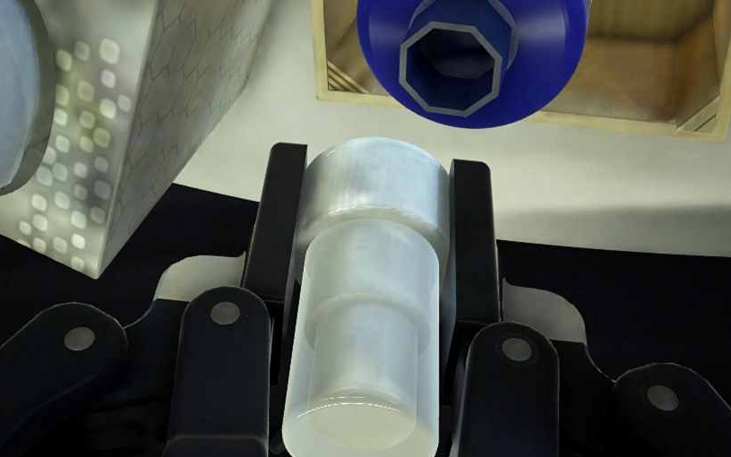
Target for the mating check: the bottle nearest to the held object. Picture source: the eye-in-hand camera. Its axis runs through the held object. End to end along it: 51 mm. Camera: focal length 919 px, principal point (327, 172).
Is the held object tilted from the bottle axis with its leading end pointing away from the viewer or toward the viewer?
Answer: toward
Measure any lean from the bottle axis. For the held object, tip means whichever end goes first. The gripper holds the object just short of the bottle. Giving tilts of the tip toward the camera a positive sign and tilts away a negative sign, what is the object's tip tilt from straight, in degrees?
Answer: +3°
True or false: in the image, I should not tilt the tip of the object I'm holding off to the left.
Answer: True
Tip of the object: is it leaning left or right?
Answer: Left.
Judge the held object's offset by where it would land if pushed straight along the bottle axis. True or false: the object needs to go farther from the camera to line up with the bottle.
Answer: False
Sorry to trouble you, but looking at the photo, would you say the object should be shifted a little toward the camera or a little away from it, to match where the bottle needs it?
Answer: toward
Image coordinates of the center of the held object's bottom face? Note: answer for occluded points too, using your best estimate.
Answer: (376, 196)
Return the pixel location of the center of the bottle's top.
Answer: (448, 70)
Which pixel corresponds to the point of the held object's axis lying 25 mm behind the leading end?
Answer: (369, 302)
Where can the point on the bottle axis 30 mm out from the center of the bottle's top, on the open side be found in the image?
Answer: (416, 146)
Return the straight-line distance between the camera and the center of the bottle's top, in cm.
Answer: 18.9 cm
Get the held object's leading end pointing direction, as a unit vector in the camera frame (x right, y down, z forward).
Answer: [0.09, -0.65, 0.75]
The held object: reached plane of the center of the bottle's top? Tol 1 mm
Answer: no
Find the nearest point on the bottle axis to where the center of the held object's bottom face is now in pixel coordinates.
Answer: (410, 161)
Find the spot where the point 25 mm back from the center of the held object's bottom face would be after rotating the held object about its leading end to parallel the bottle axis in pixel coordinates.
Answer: (336, 284)
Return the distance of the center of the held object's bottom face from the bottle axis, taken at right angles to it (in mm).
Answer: 10.5
